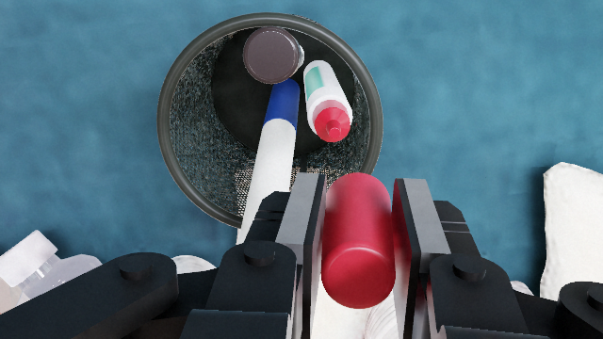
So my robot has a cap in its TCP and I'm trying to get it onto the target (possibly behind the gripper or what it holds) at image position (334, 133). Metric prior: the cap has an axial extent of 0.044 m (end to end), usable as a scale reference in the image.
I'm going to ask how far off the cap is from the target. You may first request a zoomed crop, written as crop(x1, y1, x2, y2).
crop(270, 120, 460, 310)
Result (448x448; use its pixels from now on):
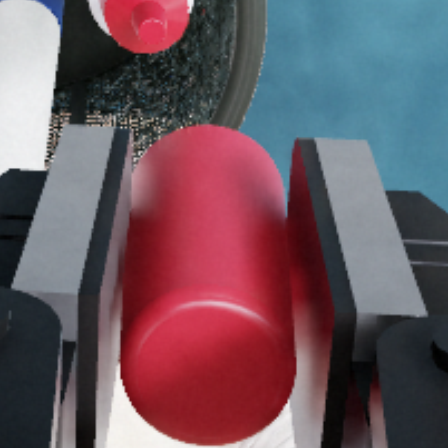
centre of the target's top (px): x=151, y=32
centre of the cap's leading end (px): x=205, y=198
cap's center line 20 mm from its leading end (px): x=206, y=264
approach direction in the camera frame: [0.02, -0.32, 0.95]
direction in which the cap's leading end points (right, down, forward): [0.10, -0.26, 0.96]
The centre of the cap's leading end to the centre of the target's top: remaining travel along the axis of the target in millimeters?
Hard to tell when looking along the axis: about 26 to 44 mm. A side view would help.
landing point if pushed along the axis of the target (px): x=187, y=105
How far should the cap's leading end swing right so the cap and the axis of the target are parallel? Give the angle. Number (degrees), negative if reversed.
-4
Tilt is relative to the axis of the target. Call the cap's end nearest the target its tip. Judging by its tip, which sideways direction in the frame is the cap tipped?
Right
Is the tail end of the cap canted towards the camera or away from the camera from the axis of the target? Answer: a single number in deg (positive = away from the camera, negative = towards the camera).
-4
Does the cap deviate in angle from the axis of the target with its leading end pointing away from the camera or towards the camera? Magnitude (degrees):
4° away
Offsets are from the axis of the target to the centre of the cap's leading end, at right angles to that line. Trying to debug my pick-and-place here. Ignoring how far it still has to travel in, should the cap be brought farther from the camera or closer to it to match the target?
Closer
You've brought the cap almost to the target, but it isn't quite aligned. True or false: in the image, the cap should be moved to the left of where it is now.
True
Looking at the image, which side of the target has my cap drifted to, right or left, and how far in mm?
Right, 3.1 mm
